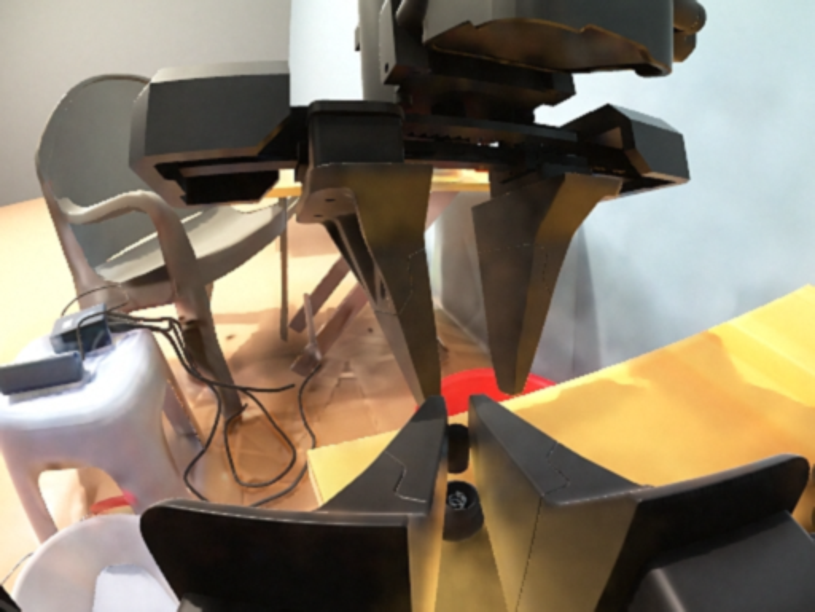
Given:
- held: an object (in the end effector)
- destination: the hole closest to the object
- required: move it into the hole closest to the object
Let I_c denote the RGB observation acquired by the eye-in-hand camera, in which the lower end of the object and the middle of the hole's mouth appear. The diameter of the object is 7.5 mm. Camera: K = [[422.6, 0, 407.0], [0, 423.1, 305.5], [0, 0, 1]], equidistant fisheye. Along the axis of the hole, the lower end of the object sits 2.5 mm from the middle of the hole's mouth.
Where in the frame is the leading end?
(455, 465)
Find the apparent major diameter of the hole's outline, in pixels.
34 px
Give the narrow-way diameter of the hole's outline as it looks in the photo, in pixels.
26 px
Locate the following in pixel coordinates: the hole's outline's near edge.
(456, 508)
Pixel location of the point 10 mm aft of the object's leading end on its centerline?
(456, 438)
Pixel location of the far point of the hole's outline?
(460, 482)
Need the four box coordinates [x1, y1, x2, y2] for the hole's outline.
[441, 482, 475, 508]
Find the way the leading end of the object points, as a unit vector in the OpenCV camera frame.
[0.04, 0.92, 0.40]
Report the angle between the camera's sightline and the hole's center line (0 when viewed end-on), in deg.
39 deg
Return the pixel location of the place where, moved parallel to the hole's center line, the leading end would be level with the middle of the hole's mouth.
(454, 471)
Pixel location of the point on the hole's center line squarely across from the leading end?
(459, 489)
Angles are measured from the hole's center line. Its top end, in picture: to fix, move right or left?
right
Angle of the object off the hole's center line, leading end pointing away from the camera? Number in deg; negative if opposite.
-2
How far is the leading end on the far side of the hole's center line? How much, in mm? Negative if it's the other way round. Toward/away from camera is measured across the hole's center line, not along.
9
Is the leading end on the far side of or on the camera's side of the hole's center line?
far side
